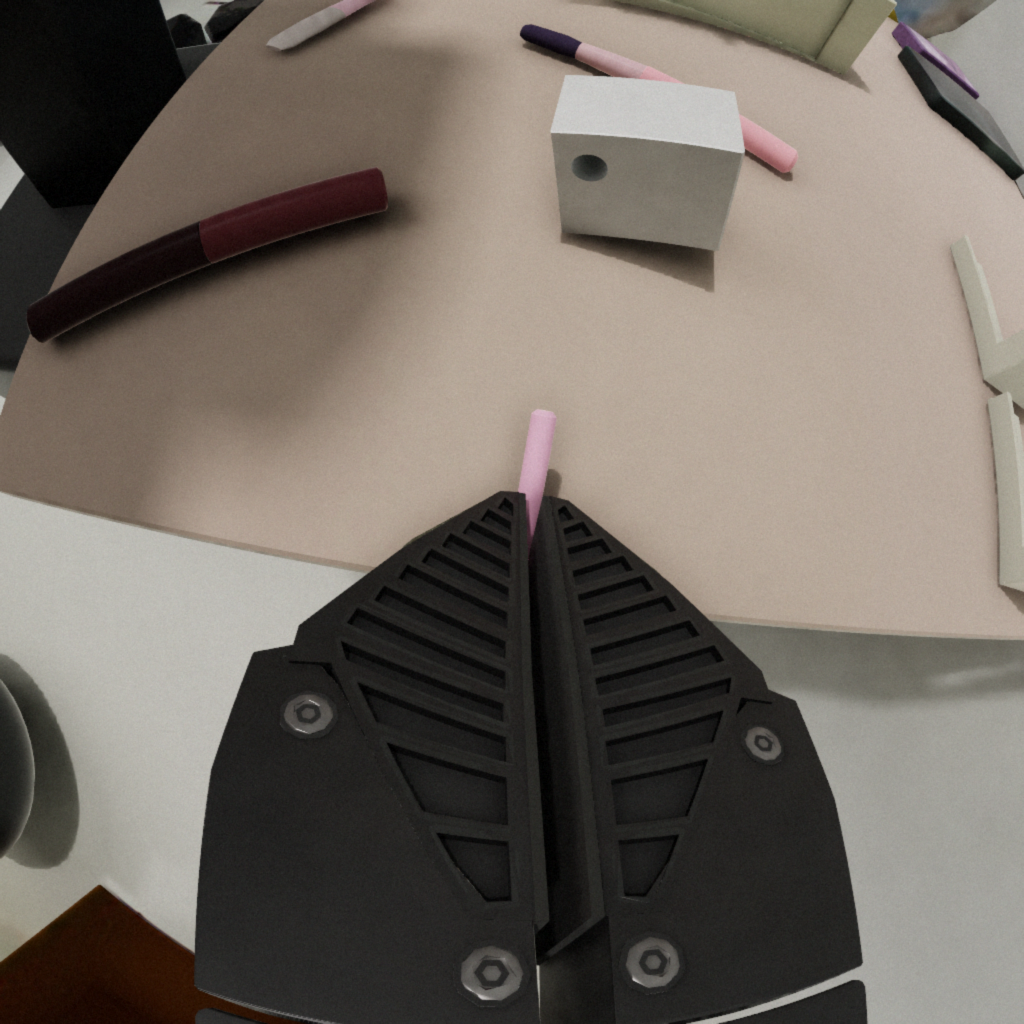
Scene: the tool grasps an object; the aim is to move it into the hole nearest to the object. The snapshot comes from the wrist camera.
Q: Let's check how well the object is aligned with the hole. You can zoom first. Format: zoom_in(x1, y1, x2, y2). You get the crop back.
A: zoom_in(340, 20, 870, 550)
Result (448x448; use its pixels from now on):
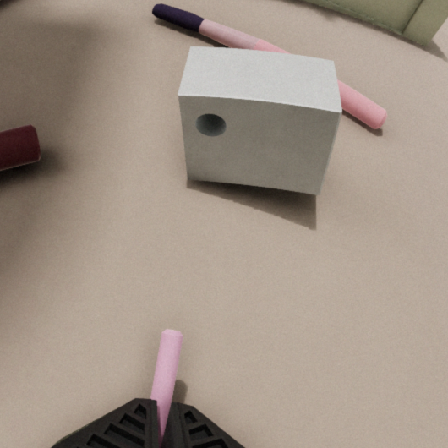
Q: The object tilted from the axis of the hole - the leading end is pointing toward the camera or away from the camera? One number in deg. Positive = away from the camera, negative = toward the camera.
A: -27
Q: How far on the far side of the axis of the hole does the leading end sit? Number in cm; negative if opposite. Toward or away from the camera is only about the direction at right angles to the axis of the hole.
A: 0.1
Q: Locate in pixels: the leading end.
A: (173, 330)
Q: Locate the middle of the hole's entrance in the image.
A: (210, 125)
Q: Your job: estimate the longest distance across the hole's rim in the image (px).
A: 31 px
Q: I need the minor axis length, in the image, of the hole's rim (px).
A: 22 px
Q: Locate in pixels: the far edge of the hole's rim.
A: (208, 136)
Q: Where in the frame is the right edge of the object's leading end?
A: (184, 332)
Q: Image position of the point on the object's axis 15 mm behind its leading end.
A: (160, 402)
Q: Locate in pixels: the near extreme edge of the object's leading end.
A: (173, 331)
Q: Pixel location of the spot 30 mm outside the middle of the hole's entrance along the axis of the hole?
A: (197, 205)
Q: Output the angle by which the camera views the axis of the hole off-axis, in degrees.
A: 40°
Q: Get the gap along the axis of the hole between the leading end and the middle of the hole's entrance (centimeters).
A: 6.2 cm
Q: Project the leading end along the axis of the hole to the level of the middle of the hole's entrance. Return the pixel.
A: (209, 126)
